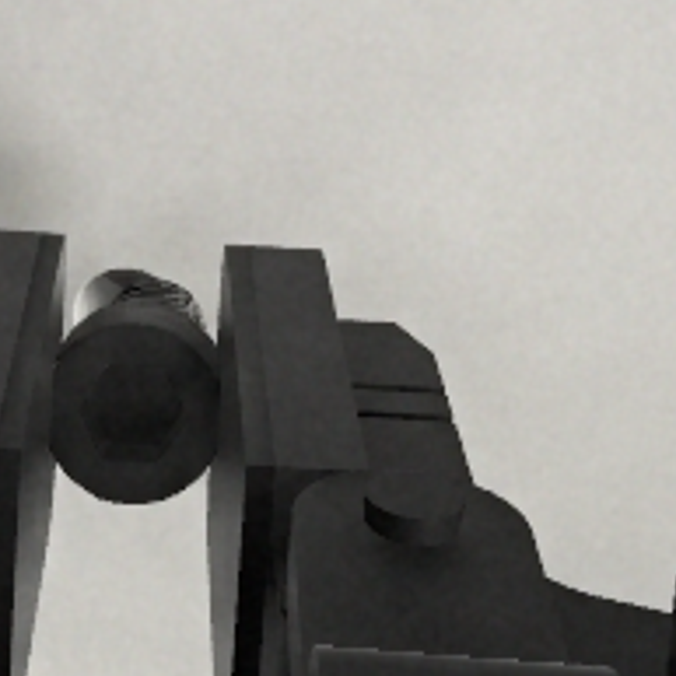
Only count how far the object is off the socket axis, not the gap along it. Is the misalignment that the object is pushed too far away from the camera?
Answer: No

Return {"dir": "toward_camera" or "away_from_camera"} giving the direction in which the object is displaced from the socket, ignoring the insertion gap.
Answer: {"dir": "toward_camera"}

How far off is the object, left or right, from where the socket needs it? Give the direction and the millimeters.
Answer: 2.4 mm right

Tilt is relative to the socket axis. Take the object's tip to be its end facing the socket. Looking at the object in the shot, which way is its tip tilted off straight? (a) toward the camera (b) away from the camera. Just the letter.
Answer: b
